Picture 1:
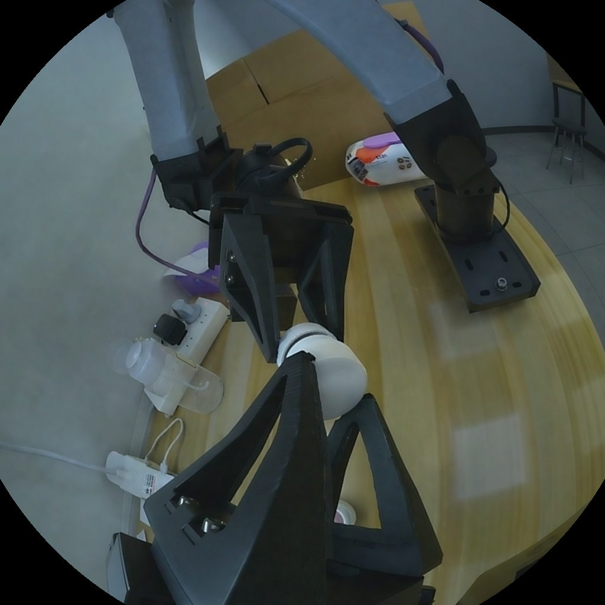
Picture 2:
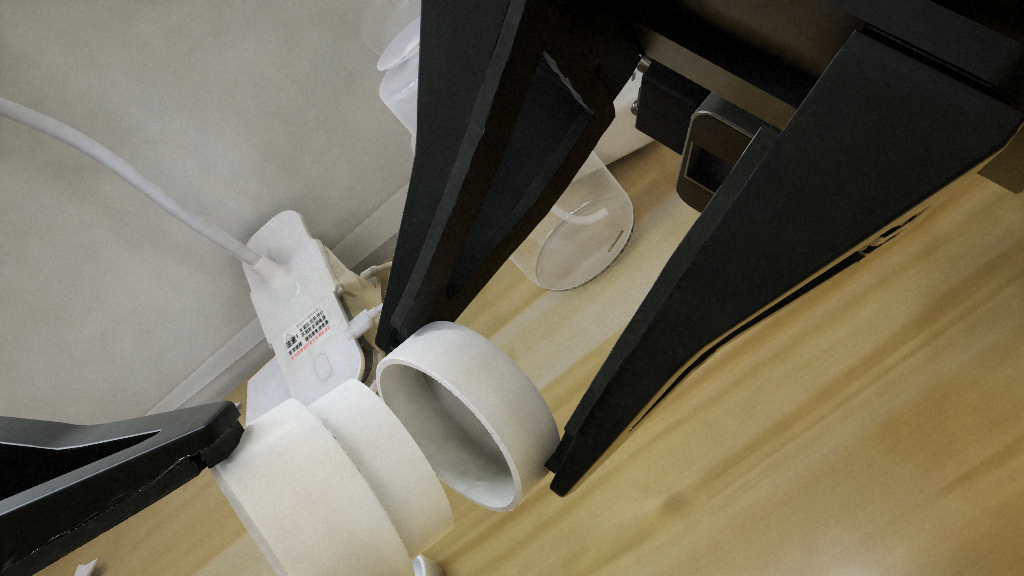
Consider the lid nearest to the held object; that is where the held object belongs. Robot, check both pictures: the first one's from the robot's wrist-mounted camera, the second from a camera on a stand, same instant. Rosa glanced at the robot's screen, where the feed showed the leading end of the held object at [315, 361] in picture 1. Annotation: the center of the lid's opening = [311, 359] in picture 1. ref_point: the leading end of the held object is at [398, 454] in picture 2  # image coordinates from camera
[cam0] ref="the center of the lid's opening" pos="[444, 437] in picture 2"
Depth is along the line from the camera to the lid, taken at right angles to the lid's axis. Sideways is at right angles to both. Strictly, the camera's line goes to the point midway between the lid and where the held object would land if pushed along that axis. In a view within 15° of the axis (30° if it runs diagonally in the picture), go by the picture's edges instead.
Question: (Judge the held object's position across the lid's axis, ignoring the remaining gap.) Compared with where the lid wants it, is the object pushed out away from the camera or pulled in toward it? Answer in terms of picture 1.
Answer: Pulled in
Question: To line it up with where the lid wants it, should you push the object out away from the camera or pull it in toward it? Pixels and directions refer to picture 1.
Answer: Push out
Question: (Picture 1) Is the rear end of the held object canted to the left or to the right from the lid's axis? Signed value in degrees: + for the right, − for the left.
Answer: -9
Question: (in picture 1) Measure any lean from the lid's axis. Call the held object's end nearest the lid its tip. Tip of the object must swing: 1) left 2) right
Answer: 1
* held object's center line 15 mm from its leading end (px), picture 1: [323, 379]
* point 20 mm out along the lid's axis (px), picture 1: [328, 379]
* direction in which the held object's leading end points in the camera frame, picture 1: [-0.20, -0.31, 0.93]
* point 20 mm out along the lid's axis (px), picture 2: [355, 521]
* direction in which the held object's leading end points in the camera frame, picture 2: [0.75, -0.49, 0.43]
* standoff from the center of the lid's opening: 9 mm
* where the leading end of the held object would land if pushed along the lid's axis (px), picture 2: [436, 419]
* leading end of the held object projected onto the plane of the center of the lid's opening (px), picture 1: [308, 353]
